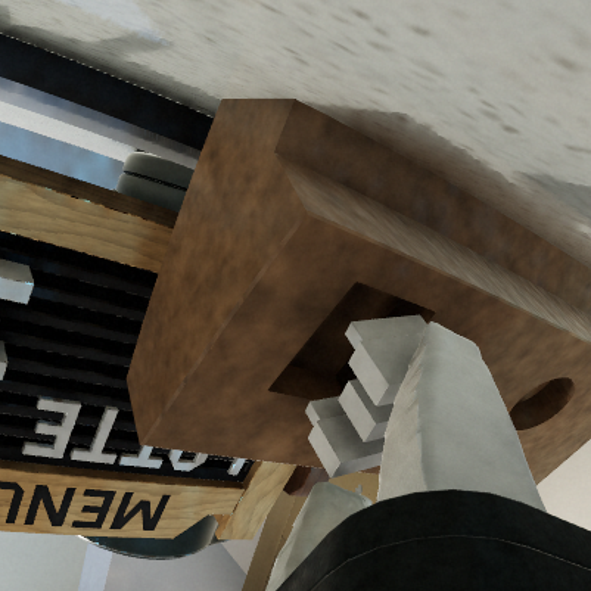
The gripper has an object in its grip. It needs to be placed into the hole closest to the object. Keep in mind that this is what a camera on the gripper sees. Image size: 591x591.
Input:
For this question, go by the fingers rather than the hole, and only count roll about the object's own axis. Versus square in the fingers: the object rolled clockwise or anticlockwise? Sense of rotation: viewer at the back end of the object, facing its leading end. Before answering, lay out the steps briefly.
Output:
Across its leading end, its midline runs from (325, 369) to (393, 358)
Square in the fingers, that would run from (328, 364) to (390, 362)
So it's rolled about 9° anticlockwise
Answer: anticlockwise
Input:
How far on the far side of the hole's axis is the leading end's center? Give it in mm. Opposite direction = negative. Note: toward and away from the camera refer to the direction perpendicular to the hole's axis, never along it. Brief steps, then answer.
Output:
Leading end at (360, 363), hole at (352, 351)
Gap along the axis ≈ 3.6 mm
Pushed straight in, it lands at (354, 351)
Its miss has a component of 1.4 px further from the camera
Scale that way ≈ 2.84 px/mm
Offset = 1.4 / 2.84 = 0.5 mm
Answer: 0.5
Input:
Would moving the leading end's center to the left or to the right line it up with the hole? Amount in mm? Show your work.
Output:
Leading end at (360, 363), hole at (352, 351)
Gap along the axis ≈ 3.6 mm
Pushed straight in, it lands at (354, 351)
Its miss has a component of 1.8 px to the right
Scale that way ≈ 4.67 px/mm
Offset = 1.8 / 4.67 = 0.4 mm
Answer: left, 0.4 mm
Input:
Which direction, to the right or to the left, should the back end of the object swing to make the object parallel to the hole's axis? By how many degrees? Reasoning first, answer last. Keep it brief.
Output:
Leading end at (360, 363)
10 mm back along its center line: (384, 399)
If it were straight, that would be at (378, 399)
The difference has a component of 4.6 px to the right
At about 4.91 px/mm, that's 4.6 / 4.91 = 0.9 mm
Its back end leans asin(0.9 / 10) = 5° that way, so its leading end points to the left
Answer: left, 5°
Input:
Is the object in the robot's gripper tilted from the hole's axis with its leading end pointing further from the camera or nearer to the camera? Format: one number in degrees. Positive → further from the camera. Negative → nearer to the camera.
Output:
-7
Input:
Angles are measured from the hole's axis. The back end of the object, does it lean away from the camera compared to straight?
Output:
Yes
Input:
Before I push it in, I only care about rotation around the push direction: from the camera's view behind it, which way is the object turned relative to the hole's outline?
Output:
Counterclockwise
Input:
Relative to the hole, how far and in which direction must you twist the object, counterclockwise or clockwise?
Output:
Twist it 17° clockwise.
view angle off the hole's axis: 52°
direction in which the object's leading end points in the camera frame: [-0.48, -0.74, 0.46]
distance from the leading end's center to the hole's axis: 0.6 mm
